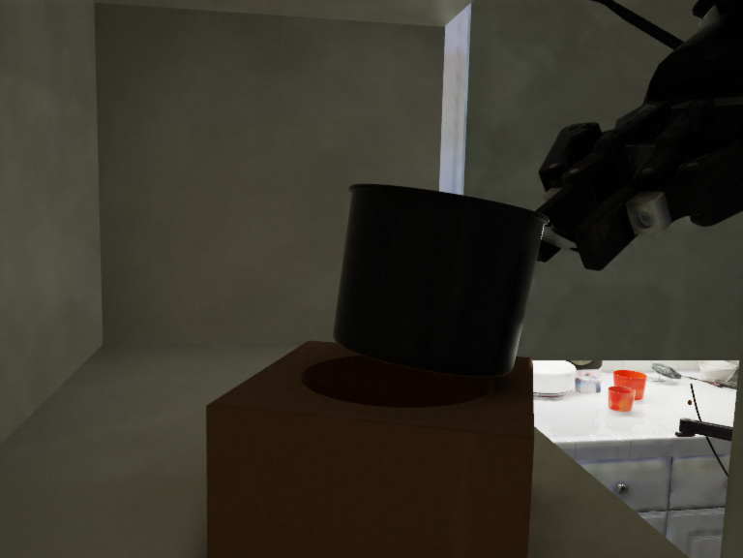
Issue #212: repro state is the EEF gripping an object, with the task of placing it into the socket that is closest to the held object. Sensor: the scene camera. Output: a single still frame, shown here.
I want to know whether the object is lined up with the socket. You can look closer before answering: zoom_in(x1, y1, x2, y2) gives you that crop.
zoom_in(210, 110, 620, 520)
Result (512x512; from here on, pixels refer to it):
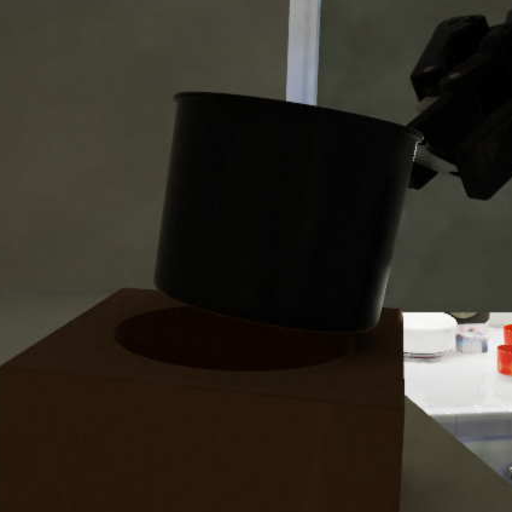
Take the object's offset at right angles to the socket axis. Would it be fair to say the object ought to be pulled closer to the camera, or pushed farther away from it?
pulled
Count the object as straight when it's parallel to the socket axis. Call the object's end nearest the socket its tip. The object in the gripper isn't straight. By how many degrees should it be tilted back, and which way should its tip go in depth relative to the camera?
5.4°, tip away from the camera
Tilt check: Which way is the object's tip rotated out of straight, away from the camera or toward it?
The tip is rotated 5.4° toward the camera.
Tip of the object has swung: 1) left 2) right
1
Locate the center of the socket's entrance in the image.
(233, 333)
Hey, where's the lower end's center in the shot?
(263, 308)
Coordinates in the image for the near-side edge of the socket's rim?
(229, 370)
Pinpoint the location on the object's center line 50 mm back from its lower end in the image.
(290, 149)
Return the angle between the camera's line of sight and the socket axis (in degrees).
74.5 deg
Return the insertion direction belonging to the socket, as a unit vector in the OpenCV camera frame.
[-0.02, 0.99, 0.12]
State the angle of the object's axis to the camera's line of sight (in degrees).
82.0 deg
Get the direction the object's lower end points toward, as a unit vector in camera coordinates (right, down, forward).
[-0.17, 0.98, 0.04]
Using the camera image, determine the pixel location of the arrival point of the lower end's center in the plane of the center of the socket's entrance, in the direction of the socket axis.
(262, 330)
